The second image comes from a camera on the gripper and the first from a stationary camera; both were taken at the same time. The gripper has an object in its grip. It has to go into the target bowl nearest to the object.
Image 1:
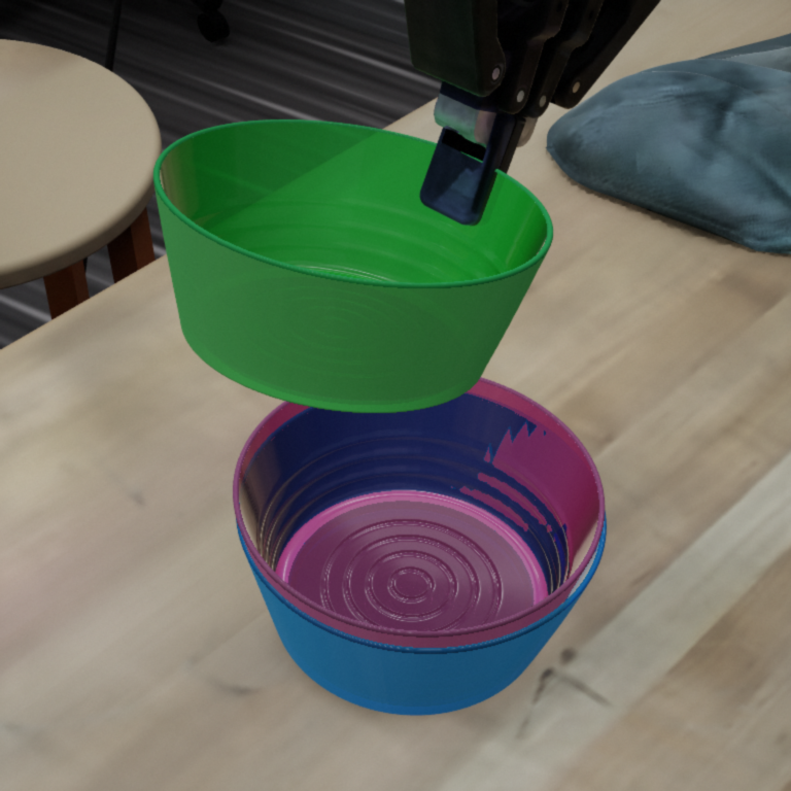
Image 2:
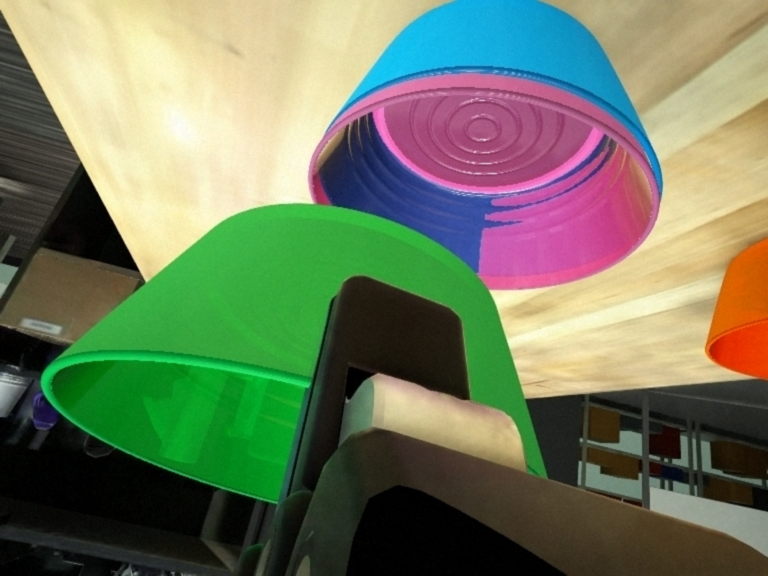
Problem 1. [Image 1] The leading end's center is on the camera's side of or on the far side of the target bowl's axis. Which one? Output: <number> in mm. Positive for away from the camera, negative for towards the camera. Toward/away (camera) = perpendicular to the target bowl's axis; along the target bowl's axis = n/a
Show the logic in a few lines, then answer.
Image 1: leading end at (333, 341), target bowl at (418, 489)
Image 2: leading end at (346, 312), target bowl at (466, 223)
Let g be the gap along the axis, d the offset away from image 1's camera, and s the offset to the right in image 1
s ≈ -29.6 mm
In image 1 it looks 43.1 mm out along the axis: 0.7 g + 0.71 d + 0.03 s = 43.1
In image 2 it looks 32.7 mm out along the axis: 0.85 g - 0.52 d - 0.13 s = 32.7
Solving: g = 44.8 mm, d = 17.8 mm
Final answer: 17.8
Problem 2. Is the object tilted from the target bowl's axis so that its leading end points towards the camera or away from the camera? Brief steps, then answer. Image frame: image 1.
If it were straight, the object would be seen about 50° from end-on
It's seen about 63° from end-on
Its tail end leans 63 - 50 = 13° away from the camera, so its leading end points towards the camera
Final answer: Towards
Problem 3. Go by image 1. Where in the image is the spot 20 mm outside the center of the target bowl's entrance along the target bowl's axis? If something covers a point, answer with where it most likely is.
(422, 444)
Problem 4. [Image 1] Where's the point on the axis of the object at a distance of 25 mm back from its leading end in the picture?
(345, 269)
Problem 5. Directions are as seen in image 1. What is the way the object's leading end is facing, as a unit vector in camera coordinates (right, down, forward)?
[-0.17, 0.86, 0.48]
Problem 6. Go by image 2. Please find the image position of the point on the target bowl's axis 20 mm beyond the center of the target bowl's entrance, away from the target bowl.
(458, 271)
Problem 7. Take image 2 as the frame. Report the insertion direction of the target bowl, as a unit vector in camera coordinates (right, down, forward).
[0.21, -0.91, 0.37]
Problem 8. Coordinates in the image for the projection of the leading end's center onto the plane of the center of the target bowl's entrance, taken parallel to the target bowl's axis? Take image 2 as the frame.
(376, 196)
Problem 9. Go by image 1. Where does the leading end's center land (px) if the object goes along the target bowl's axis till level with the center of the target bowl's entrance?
(329, 445)
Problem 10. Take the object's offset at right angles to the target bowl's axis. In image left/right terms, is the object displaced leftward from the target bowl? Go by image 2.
Yes
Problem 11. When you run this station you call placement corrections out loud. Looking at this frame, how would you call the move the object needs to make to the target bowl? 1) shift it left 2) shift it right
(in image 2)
2
